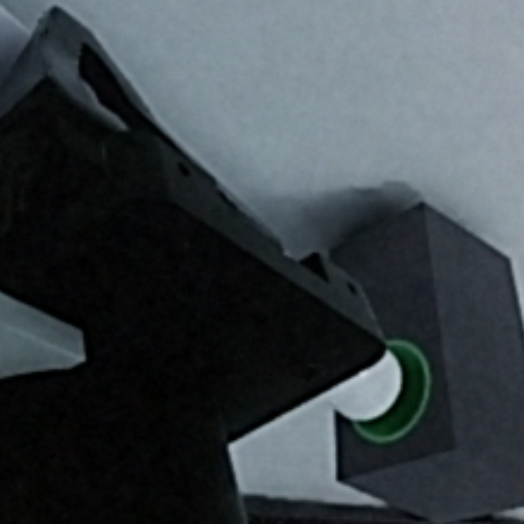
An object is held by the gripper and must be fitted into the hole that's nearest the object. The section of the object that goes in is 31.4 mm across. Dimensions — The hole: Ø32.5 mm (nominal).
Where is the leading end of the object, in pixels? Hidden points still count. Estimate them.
[368, 384]
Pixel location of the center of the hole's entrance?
[386, 389]
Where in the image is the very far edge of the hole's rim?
[357, 374]
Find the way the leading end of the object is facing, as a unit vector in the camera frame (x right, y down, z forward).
[0.68, 0.55, 0.48]
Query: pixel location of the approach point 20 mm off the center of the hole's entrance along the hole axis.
[346, 369]
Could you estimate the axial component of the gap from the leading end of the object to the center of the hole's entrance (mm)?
17 mm
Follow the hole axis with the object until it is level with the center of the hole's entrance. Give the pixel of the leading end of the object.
[403, 402]
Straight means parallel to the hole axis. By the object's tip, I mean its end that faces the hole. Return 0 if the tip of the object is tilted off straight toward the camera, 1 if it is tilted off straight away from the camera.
1
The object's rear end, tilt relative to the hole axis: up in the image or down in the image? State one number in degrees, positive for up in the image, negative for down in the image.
7
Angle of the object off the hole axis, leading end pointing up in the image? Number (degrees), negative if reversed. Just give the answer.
-7
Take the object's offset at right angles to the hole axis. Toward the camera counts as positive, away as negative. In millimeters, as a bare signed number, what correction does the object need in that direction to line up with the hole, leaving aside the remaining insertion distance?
-9
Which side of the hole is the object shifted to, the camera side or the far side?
The camera side, 9 mm.
